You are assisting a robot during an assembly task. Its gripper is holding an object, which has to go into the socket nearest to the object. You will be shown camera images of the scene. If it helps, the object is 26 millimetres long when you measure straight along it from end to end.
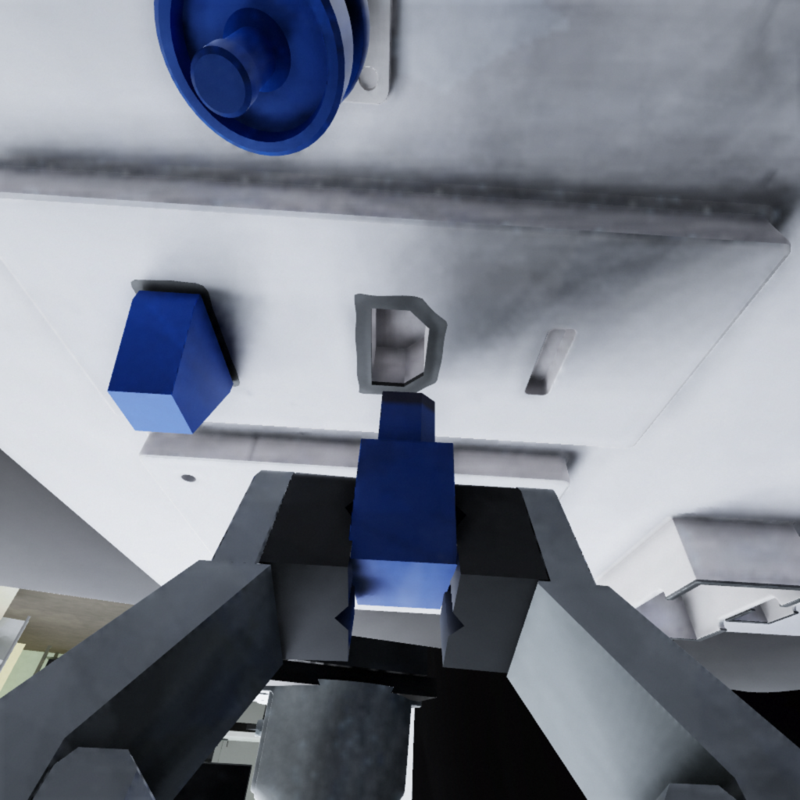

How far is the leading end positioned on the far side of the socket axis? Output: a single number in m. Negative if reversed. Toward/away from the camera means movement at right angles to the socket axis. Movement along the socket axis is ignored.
0.0040
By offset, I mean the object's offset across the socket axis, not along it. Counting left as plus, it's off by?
-2.1 mm
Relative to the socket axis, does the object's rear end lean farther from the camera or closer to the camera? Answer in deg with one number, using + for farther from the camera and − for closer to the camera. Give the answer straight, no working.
2
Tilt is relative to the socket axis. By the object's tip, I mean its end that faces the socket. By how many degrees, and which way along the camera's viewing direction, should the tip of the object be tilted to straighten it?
2° away from the camera
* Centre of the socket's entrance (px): [398, 352]
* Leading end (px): [407, 423]
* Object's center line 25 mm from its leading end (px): [400, 579]
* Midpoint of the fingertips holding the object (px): [403, 507]
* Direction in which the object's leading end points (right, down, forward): [0.05, -0.78, 0.62]
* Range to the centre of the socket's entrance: 7.7 cm
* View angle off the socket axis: 43°
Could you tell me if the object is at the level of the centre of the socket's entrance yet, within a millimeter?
No
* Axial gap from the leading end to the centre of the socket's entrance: 0.0129 m
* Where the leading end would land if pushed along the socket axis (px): [409, 368]
